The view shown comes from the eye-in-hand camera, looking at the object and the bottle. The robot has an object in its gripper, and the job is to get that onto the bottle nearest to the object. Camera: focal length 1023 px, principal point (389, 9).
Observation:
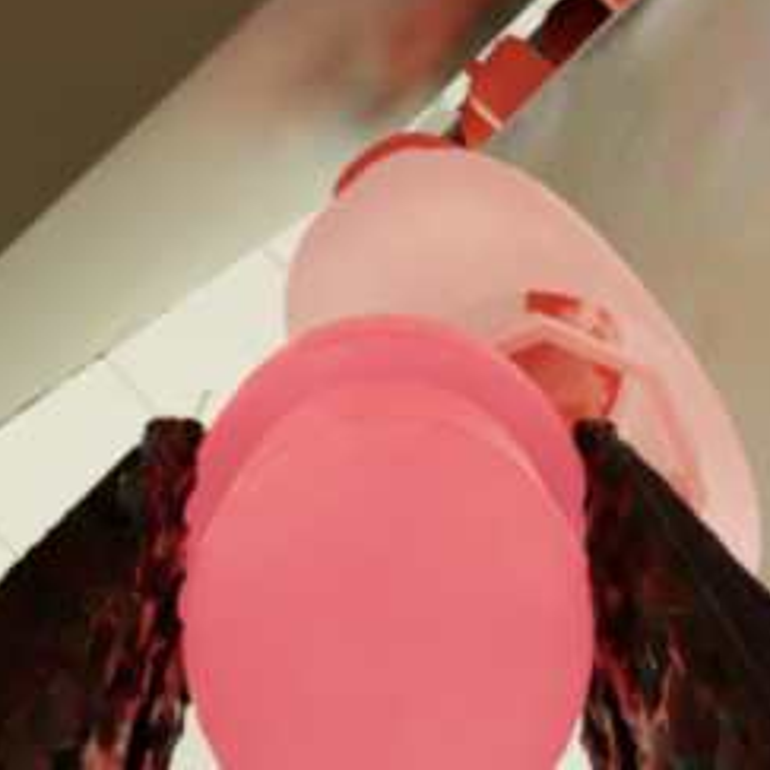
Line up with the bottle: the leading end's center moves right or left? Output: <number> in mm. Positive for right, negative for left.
15.1
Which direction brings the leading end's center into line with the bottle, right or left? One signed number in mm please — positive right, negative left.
15.1
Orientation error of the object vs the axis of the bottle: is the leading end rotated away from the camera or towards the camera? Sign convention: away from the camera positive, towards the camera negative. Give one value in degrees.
3.3
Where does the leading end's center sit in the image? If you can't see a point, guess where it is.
(387, 517)
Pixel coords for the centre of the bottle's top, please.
(545, 489)
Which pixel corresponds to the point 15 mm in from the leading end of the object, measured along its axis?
(388, 573)
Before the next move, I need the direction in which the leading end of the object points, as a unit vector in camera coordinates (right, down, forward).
[-0.01, 0.20, 0.98]
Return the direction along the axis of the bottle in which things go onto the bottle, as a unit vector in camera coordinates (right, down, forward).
[0.01, 0.14, 0.99]
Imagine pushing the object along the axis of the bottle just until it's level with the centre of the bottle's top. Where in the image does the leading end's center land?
(387, 508)
